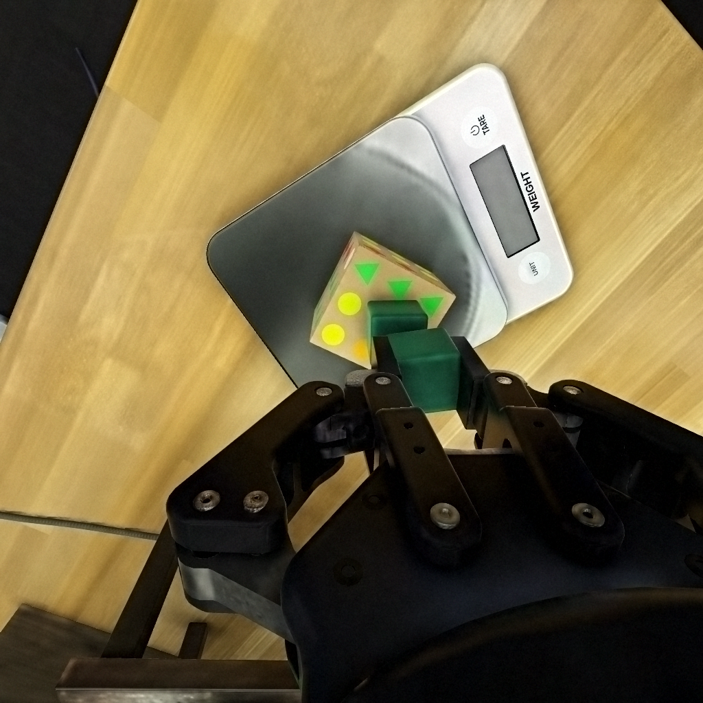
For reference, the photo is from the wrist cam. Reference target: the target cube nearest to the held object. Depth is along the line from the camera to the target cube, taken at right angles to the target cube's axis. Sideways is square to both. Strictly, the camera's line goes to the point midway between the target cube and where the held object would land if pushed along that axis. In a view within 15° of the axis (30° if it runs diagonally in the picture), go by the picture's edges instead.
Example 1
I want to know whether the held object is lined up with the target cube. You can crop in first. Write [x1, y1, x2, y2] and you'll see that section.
[350, 270, 490, 410]
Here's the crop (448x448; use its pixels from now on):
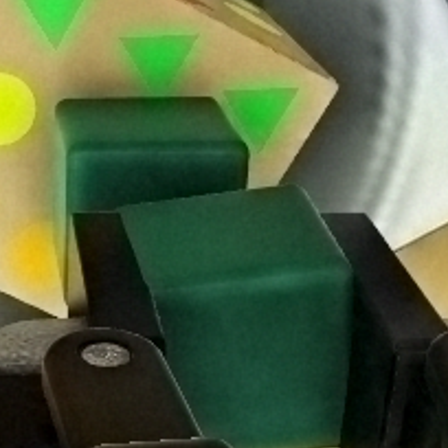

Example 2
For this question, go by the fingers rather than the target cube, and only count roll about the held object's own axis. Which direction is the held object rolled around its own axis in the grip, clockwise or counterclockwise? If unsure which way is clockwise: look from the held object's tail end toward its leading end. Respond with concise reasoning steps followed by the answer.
Across its leading end, its midline runs from (116, 289) to (305, 264)
Square in the fingers, that would run from (116, 277) to (305, 277)
So it's rolled about 8° counterclockwise
=> Counterclockwise

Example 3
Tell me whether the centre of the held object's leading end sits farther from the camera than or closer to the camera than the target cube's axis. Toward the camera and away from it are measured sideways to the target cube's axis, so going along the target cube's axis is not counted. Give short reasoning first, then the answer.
Leading end at (210, 277), target cube at (156, 232)
Gap along the axis ≈ 10.5 mm
Pushed straight on, it lands at (197, 247)
Its miss has a component of 29.1 px farther from the camera
Scale that way ≈ 6.41 px/mm
Offset = 29.1 / 6.41 = 4.5 mm
=> Farther

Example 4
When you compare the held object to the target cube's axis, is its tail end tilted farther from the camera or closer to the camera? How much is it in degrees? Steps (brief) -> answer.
Leading end at (210, 277)
20 mm back along its center line: (238, 350)
If it were straight, that would be at (241, 345)
The difference has a component of 4.5 px farther from the camera
At about 7.24 px/mm, that's 4.5 / 7.24 = 0.6 mm
Its tail end leans asin(0.6 / 20) = 2° that way, so its leading end points closer to the camera
=> 2° farther

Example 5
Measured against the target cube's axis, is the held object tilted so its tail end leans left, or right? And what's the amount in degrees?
1° left

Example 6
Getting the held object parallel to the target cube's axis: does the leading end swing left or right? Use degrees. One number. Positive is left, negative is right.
+1

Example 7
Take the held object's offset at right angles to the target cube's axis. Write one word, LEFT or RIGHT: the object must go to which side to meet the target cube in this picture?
LEFT

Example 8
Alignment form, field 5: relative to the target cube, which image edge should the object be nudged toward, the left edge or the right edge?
Left edge

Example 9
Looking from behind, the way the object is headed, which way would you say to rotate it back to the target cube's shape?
Clockwise.

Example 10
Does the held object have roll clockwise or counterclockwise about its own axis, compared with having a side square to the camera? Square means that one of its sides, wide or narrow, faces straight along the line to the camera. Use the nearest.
Clockwise
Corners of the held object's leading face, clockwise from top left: (107, 203), (302, 177), (308, 346), (125, 370)
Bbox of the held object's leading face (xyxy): [107, 177, 308, 370]
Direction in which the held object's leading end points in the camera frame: [-0.02, -0.43, 0.90]
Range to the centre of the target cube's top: 18.3 cm
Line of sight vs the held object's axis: 28°
